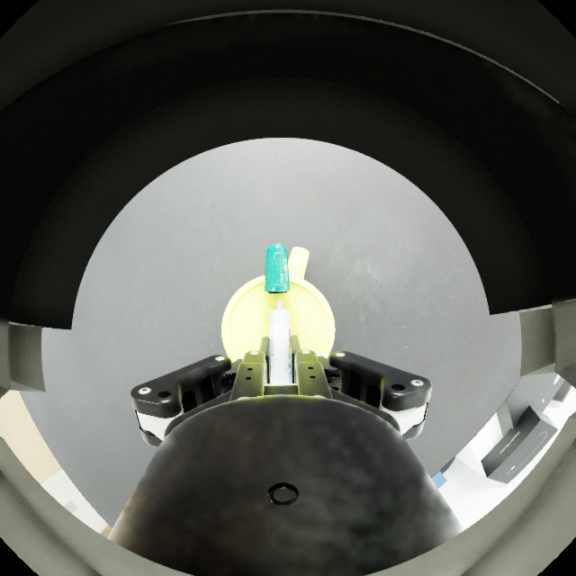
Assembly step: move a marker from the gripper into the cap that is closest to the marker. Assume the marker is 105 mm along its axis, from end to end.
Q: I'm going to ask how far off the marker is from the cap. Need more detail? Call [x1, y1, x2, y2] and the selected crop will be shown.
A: [240, 280, 340, 380]
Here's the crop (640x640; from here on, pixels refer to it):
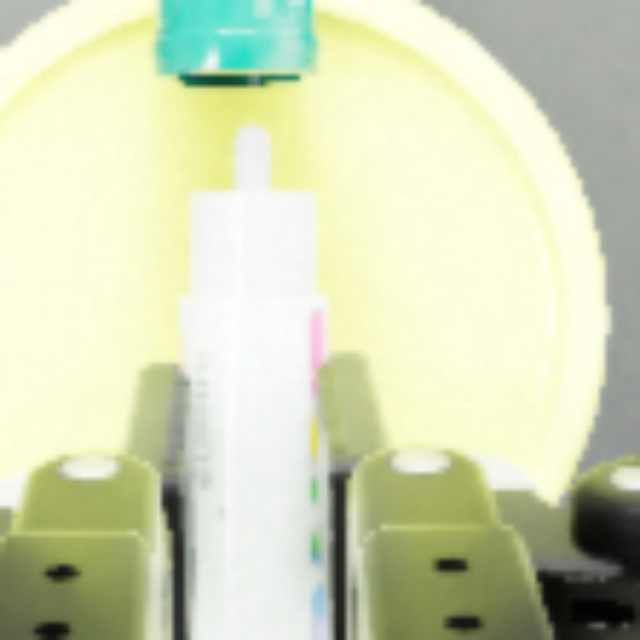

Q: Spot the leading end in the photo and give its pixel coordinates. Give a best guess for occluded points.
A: [252, 125]

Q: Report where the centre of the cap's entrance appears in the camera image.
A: [236, 79]

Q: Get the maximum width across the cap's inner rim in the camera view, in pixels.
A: 136

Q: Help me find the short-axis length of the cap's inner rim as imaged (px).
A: 13

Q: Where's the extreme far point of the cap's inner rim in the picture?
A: [236, 85]

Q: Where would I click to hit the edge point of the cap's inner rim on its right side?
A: [305, 77]

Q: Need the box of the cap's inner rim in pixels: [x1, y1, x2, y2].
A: [168, 72, 304, 85]

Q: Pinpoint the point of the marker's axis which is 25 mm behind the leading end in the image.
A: [256, 353]

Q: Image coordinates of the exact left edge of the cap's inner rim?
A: [167, 80]

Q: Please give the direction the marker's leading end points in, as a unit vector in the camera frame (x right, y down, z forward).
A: [-0.02, -0.99, 0.11]

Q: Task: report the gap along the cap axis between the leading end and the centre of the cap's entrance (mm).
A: 5

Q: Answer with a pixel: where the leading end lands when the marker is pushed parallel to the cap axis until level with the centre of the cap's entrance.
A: [251, 80]

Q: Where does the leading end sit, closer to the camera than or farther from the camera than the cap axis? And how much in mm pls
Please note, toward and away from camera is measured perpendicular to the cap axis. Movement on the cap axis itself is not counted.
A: Unclear from this view: probably between 21 mm closer and 6 mm farther. A closer look or another angle would help.

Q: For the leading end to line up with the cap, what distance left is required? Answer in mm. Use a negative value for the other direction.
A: 2

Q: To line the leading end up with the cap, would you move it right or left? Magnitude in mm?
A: 2 mm left
